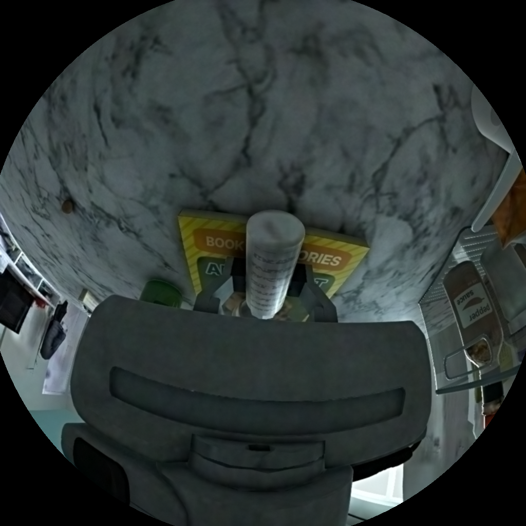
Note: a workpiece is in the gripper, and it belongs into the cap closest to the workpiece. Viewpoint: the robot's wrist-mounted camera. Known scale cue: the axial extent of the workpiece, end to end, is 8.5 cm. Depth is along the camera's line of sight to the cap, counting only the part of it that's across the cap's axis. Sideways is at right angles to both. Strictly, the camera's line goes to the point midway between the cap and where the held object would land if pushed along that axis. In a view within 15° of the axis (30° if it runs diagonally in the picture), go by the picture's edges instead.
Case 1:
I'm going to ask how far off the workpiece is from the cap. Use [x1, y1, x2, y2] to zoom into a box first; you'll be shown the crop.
[230, 220, 350, 340]
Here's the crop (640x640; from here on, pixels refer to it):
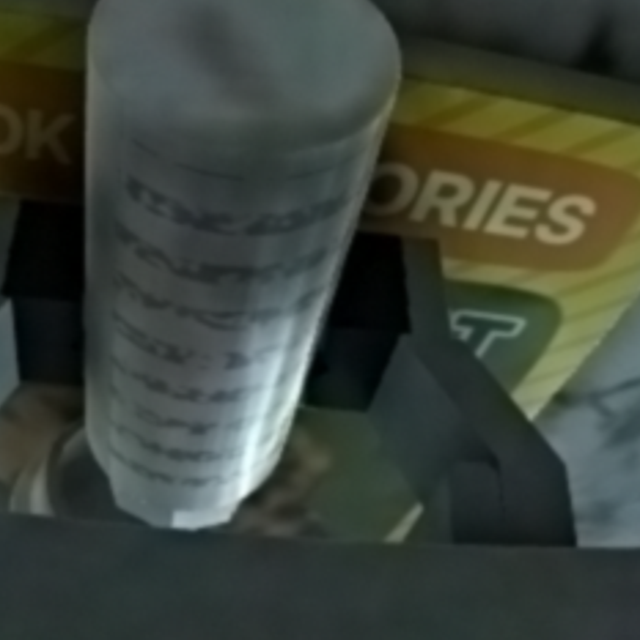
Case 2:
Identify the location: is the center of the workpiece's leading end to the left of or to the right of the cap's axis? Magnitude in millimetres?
4 mm right
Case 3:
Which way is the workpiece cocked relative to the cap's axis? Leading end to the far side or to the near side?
Far side
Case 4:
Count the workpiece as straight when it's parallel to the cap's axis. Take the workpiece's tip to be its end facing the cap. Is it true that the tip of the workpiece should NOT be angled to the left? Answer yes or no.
no
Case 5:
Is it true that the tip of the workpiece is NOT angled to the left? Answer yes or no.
yes
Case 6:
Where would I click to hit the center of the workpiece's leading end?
(179, 464)
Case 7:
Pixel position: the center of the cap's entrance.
(132, 485)
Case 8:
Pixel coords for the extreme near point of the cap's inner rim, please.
(89, 540)
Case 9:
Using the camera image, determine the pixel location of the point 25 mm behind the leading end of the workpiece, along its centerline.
(192, 381)
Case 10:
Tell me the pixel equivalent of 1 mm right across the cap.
6.2
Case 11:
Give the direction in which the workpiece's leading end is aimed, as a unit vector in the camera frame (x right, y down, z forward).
[-0.07, 0.64, 0.76]
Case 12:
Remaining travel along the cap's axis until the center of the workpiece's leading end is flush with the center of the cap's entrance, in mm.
10 mm
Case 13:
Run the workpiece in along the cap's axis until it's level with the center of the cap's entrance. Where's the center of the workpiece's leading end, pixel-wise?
(158, 491)
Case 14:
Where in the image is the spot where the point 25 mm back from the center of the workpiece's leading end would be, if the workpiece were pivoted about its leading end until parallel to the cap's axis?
(240, 386)
